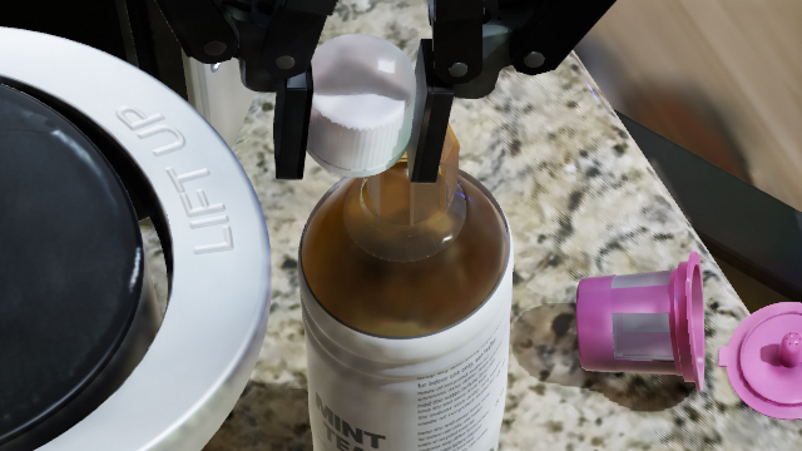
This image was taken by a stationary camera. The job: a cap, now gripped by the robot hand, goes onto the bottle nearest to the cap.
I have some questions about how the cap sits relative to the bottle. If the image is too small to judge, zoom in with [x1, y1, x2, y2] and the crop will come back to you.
[190, 0, 490, 300]
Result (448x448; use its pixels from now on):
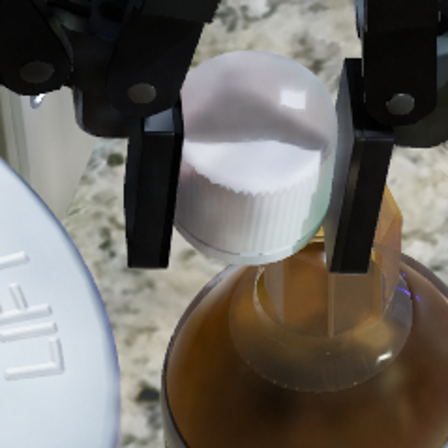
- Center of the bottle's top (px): (332, 214)
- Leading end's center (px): (246, 193)
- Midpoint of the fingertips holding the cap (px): (241, 241)
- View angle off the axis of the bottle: 37°
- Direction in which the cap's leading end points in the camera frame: [-0.06, 0.49, 0.87]
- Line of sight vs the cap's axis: 32°
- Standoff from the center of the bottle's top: 10.0 mm
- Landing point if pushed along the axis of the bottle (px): (247, 226)

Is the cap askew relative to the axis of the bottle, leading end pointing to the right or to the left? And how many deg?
4° left

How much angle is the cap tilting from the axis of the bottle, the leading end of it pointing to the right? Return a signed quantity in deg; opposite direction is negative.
-4

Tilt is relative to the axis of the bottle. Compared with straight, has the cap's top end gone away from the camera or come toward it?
Toward

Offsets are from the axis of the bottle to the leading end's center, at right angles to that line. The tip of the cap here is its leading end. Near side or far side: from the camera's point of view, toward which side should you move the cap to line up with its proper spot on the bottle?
Far side

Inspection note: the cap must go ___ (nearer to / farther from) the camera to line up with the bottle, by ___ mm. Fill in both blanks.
Farther from, 2.6 mm
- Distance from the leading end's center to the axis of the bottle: 16.0 mm
